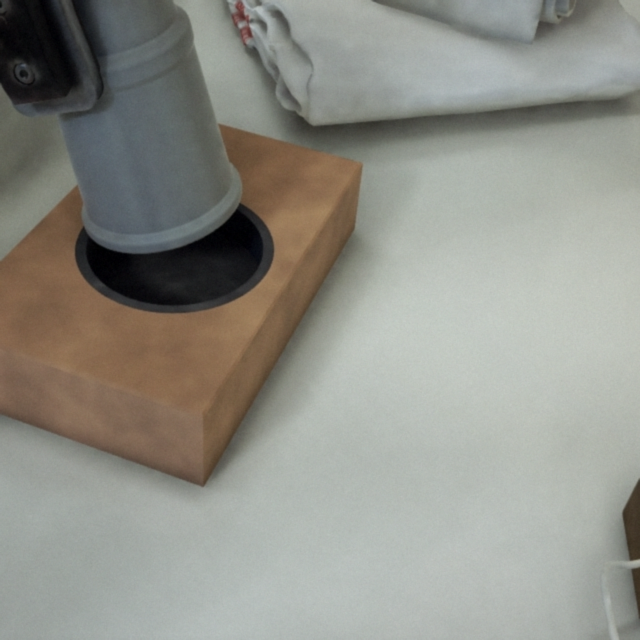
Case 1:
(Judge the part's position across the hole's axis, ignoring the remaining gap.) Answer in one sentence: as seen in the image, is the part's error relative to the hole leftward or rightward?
Its error is leftward.
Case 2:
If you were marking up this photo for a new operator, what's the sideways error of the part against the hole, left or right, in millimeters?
Left, 2.9 mm
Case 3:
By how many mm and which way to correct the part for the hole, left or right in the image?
2.9 mm right
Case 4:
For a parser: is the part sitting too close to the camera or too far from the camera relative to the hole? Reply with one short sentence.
It is too far from the camera.
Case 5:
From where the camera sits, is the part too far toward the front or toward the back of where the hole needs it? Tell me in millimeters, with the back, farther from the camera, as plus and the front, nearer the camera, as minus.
+10.8 mm
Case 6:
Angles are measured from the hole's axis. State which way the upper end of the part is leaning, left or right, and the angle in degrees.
Left, 13 degrees
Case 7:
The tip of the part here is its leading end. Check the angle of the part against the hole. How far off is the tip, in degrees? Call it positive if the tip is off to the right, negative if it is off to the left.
+13°
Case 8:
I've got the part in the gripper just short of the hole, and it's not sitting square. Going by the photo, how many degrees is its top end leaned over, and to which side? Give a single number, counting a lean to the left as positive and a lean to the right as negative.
13°
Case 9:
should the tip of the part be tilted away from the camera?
yes
